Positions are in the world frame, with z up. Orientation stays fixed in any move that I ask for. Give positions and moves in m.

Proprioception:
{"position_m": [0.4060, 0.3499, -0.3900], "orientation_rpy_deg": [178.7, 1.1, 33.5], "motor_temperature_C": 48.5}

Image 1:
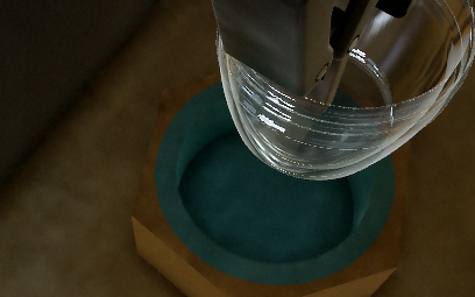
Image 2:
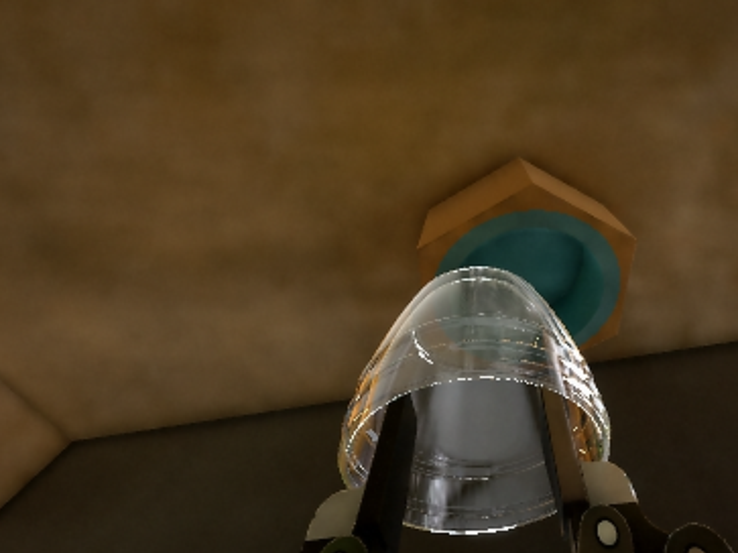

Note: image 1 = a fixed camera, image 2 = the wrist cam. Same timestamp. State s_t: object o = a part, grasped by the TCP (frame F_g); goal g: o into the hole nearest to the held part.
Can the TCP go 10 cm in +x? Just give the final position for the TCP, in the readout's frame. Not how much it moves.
[0.5060, 0.3499, -0.3900]
